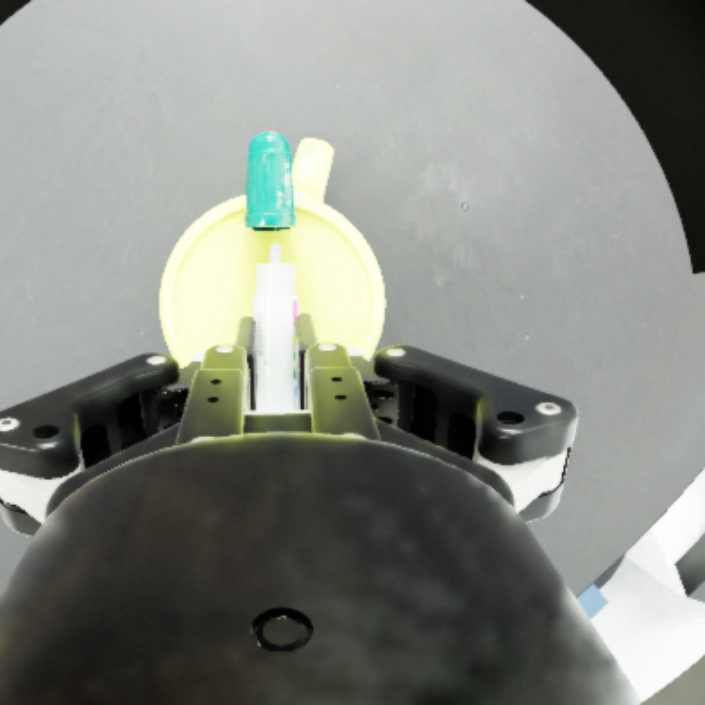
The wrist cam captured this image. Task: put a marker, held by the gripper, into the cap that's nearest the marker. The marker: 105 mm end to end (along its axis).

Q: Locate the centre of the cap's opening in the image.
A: (270, 228)

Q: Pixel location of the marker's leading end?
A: (275, 242)

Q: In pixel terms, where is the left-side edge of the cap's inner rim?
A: (248, 228)

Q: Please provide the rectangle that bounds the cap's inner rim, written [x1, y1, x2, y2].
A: [249, 226, 291, 230]

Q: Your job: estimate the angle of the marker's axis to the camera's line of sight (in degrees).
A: 86.0

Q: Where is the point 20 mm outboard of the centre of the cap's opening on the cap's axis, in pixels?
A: (271, 285)

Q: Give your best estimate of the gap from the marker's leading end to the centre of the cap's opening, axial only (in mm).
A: 4.9

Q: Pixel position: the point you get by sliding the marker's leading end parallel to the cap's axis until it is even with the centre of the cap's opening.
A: (274, 228)

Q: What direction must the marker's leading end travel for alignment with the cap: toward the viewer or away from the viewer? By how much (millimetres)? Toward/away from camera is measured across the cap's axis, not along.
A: Hard to tell from this view: probably between 12.0 mm toward and 14.0 mm away. I'd look again from closer, or from another side.

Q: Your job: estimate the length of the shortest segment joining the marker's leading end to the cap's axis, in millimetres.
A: 2.4
